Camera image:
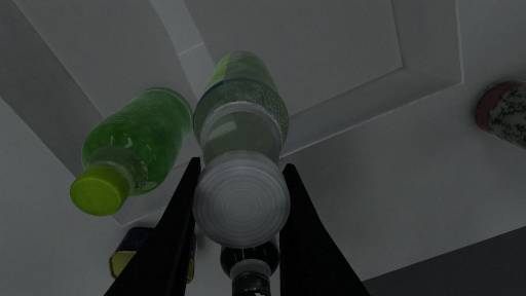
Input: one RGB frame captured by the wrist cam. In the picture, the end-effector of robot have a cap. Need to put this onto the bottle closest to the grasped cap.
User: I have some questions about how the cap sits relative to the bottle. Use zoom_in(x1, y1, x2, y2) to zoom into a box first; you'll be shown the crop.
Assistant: zoom_in(160, 60, 330, 230)
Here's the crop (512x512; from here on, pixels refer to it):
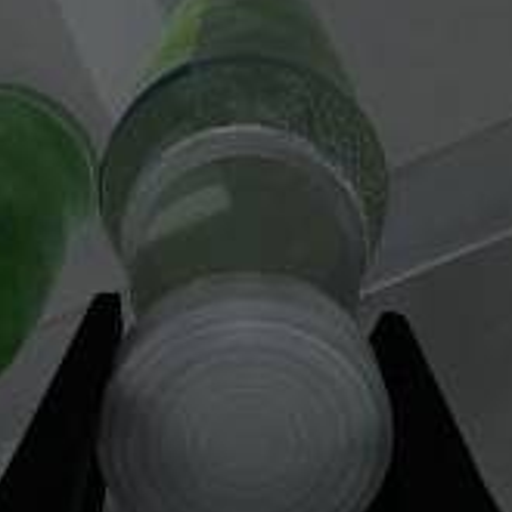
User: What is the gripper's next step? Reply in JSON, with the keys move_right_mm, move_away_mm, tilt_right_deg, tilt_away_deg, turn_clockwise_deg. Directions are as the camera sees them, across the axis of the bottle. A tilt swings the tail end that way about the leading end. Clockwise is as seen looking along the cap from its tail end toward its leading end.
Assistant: {"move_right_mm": -0.1, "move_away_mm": -14.3, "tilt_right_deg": -1, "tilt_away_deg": 9, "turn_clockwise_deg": 0}
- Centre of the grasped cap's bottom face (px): (246, 400)
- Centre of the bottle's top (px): (246, 289)
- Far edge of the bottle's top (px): (246, 386)
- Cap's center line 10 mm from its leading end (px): (247, 434)
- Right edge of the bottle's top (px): (362, 290)
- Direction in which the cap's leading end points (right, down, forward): [-0.09, -0.29, 0.95]
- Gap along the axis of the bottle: 8.1 mm
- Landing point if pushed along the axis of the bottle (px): (246, 370)
